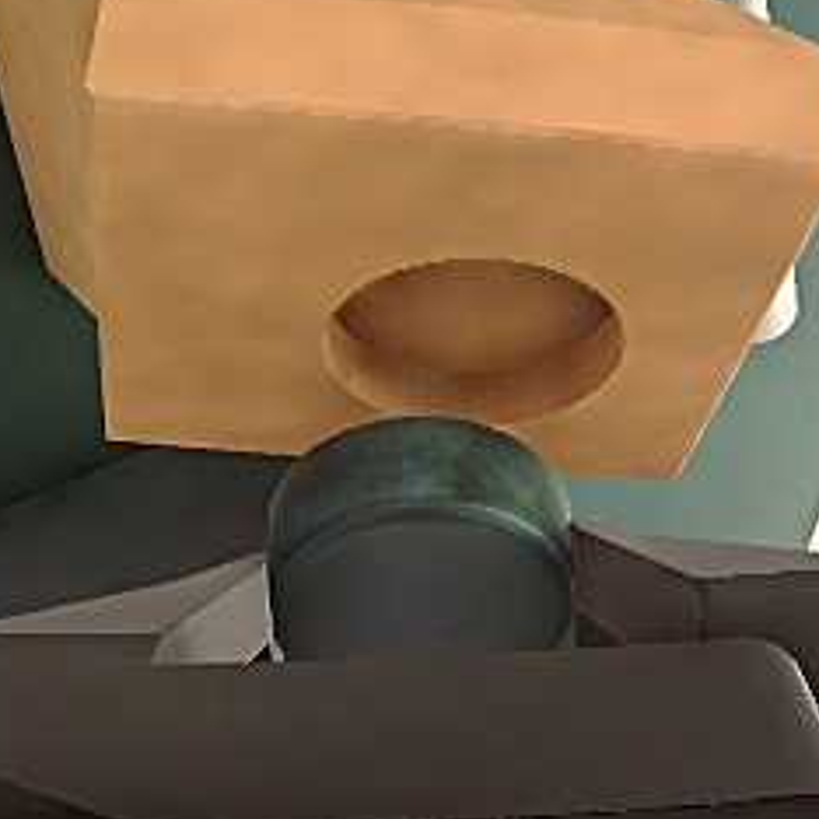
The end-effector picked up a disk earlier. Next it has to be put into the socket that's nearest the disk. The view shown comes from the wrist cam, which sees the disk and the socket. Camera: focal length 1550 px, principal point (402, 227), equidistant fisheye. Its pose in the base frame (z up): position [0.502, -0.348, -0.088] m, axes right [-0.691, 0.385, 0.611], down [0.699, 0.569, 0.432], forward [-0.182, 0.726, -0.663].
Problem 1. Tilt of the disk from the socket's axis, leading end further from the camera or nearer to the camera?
Further

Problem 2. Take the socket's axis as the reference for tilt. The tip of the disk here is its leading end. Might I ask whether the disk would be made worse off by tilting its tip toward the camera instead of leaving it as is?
No

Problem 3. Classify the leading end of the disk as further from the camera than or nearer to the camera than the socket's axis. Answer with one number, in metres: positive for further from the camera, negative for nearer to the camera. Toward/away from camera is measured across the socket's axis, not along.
0.006

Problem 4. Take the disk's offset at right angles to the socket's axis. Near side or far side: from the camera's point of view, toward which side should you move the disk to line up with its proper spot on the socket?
Near side

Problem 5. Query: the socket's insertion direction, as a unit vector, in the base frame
[-0.67, 0.00, -0.74]

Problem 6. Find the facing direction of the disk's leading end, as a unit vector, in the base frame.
[-0.55, 0.25, -0.80]
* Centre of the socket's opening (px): (473, 349)
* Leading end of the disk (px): (419, 524)
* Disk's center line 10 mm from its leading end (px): (421, 583)
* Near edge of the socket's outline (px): (475, 258)
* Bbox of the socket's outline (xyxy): [321, 258, 625, 426]
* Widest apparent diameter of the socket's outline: 303 px
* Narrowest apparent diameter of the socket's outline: 167 px
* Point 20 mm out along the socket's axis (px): (475, 481)
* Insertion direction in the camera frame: [0.01, -0.79, 0.61]
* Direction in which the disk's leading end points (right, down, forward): [-0.01, -0.58, 0.81]
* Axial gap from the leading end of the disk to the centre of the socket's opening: 0.023 m
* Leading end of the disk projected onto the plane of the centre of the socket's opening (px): (420, 372)
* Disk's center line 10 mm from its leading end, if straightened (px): (418, 595)
